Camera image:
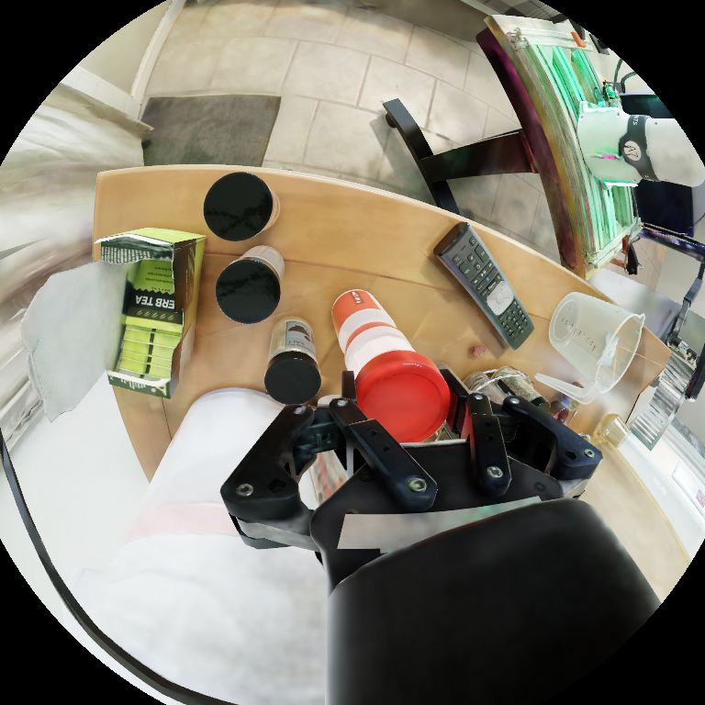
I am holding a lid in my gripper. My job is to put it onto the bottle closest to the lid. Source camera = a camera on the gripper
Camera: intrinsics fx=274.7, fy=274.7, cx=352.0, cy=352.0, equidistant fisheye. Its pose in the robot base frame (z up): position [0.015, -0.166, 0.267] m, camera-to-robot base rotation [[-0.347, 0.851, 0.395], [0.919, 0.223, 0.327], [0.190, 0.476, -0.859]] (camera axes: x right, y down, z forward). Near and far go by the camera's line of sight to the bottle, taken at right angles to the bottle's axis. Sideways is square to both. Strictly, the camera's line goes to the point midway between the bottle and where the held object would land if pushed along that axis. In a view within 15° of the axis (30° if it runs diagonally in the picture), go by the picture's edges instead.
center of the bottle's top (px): (390, 380)
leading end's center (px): (398, 392)
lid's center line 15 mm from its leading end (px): (402, 405)
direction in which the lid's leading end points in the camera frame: [0.02, -0.34, 0.94]
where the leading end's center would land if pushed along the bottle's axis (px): (390, 377)
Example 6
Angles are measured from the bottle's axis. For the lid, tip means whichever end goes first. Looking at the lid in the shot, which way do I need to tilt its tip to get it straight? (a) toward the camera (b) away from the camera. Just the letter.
a
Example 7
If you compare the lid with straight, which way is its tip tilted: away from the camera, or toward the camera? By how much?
Away from the camera, 13 degrees
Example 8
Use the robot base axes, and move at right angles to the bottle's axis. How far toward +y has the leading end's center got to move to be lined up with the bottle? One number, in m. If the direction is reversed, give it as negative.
0.0010
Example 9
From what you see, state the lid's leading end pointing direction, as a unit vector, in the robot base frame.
[0.07, 0.24, -0.97]
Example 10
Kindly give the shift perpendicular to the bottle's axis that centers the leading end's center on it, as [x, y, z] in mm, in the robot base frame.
[1.7, 1.0, 0.0]
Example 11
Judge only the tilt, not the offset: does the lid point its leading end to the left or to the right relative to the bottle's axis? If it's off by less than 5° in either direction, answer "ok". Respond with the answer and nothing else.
right
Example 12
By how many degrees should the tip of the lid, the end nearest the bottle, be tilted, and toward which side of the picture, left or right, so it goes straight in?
6° to the left
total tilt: 15°
